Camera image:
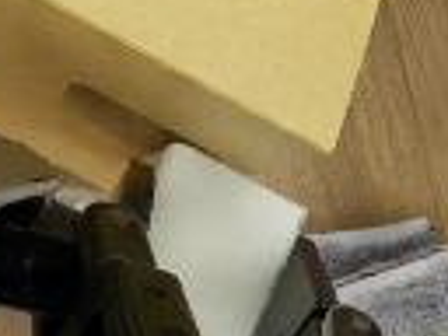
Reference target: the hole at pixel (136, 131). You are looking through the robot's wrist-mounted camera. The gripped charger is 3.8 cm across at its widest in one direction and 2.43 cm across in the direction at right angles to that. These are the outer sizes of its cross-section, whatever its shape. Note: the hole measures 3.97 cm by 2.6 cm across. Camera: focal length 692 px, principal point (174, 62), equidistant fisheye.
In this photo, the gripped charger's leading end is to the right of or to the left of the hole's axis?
right

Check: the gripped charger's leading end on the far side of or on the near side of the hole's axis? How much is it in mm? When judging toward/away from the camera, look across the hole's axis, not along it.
Hard to tell from this view: somewhere between 1 mm to the far side and 13 mm to the far side. A closer look or another angle would help.

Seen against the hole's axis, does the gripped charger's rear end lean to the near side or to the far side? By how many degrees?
far side, 1.1°

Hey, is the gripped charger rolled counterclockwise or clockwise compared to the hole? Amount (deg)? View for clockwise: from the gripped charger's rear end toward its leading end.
clockwise, 0.4°

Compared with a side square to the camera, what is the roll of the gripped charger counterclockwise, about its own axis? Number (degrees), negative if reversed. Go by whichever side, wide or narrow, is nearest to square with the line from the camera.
-20.0

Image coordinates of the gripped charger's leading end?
(229, 178)

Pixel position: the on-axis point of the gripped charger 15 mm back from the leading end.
(206, 233)

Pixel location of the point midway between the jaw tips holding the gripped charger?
(204, 231)

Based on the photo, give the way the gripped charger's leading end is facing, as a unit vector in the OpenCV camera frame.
[0.39, -0.84, 0.37]

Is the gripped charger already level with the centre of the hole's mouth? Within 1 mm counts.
yes

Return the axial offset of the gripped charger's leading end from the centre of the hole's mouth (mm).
0 mm

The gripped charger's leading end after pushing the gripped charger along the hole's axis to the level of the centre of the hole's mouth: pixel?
(229, 177)

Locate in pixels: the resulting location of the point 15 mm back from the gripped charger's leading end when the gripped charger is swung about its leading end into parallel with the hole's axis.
(207, 233)
